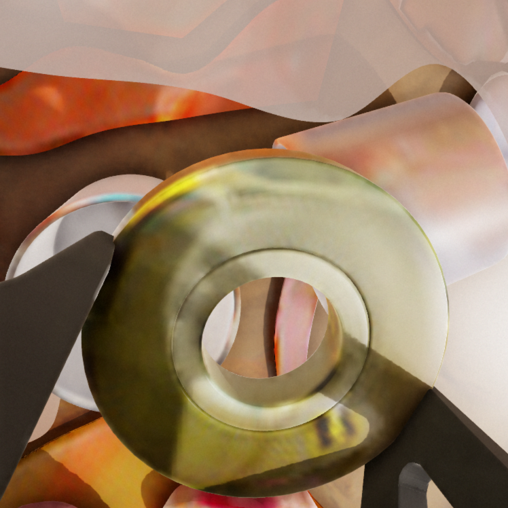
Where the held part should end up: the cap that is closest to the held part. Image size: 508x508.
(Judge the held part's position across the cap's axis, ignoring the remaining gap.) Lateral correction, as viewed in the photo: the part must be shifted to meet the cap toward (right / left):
Left
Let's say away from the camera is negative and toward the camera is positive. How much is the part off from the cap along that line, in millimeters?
+0.6 mm
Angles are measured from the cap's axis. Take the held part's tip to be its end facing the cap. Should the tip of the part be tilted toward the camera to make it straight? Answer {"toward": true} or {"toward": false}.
{"toward": false}
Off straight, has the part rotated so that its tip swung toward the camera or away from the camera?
Toward the camera
